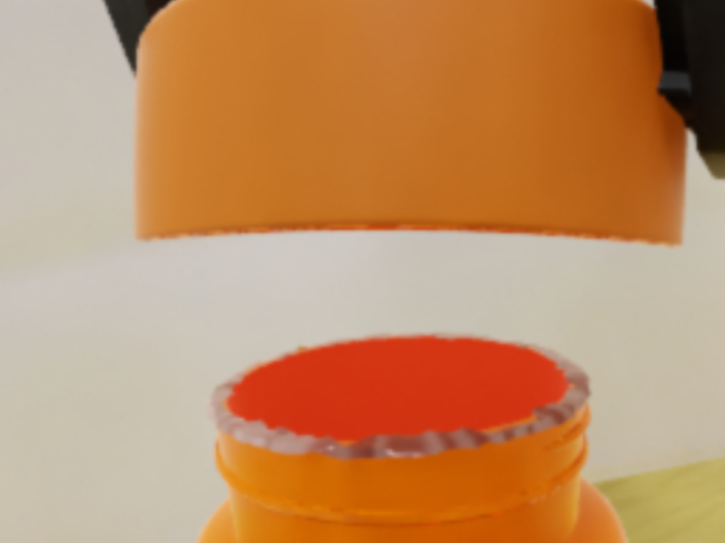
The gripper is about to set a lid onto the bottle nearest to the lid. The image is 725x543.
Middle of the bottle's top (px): [400, 373]
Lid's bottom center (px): [408, 229]
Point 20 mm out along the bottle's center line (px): [390, 181]
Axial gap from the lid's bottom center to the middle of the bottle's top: 15.3 mm
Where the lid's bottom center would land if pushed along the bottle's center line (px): [415, 381]
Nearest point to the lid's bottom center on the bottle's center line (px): [392, 228]
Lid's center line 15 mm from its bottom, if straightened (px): [402, 75]
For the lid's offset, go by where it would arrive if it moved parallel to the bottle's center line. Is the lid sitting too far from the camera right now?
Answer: No
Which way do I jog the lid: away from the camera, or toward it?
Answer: away
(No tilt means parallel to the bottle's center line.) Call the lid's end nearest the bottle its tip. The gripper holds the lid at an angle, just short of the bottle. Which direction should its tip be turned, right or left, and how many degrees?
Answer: Right, 3 degrees
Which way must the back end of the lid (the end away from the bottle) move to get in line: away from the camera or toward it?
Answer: Toward it
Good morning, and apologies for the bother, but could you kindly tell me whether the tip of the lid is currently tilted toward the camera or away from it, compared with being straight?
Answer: Toward
